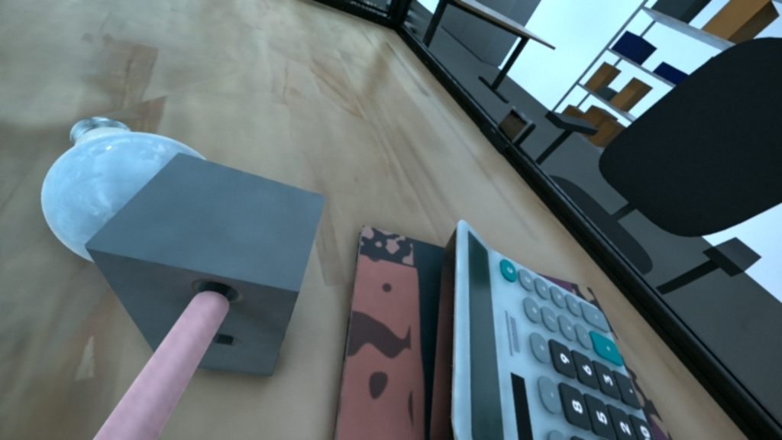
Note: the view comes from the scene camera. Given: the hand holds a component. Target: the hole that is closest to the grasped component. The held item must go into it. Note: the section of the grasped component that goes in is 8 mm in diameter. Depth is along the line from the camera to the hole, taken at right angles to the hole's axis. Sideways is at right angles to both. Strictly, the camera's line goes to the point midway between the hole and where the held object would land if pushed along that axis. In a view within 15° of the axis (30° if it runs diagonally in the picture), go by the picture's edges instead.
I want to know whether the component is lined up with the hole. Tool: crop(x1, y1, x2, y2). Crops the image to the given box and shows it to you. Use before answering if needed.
crop(70, 210, 300, 440)
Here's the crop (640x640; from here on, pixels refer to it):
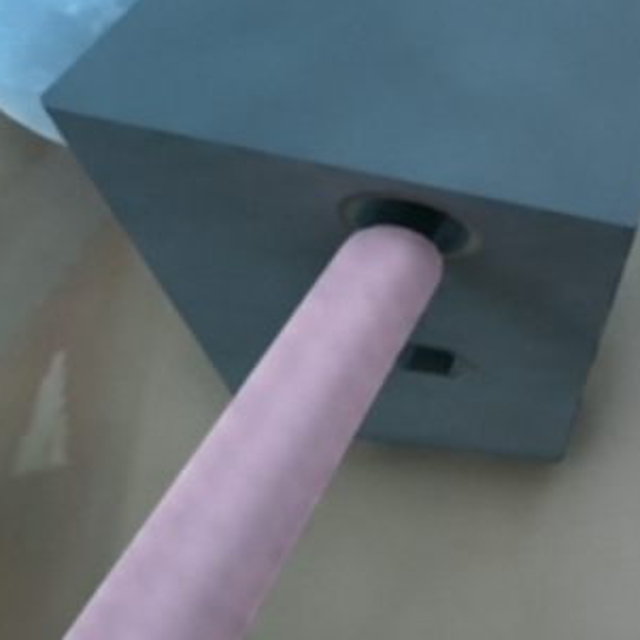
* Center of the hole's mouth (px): [412, 227]
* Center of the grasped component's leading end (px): [402, 245]
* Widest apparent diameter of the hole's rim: 124 px
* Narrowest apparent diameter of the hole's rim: 48 px
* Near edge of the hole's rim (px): [424, 203]
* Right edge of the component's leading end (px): [448, 262]
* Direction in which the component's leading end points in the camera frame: [0.01, -0.60, 0.80]
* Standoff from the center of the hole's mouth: 1.6 mm
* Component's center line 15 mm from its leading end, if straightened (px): [308, 432]
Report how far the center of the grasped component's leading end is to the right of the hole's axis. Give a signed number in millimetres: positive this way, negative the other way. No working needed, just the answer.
0.0
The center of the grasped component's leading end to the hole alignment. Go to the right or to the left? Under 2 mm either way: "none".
none
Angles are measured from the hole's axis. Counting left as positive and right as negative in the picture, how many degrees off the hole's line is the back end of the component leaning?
4.7°
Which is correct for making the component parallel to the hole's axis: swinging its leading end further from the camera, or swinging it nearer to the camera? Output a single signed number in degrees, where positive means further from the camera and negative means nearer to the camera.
-7.9
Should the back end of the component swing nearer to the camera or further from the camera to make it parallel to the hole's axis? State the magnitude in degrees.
Further, 7.9°
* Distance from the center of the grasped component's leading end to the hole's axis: 0.4 mm
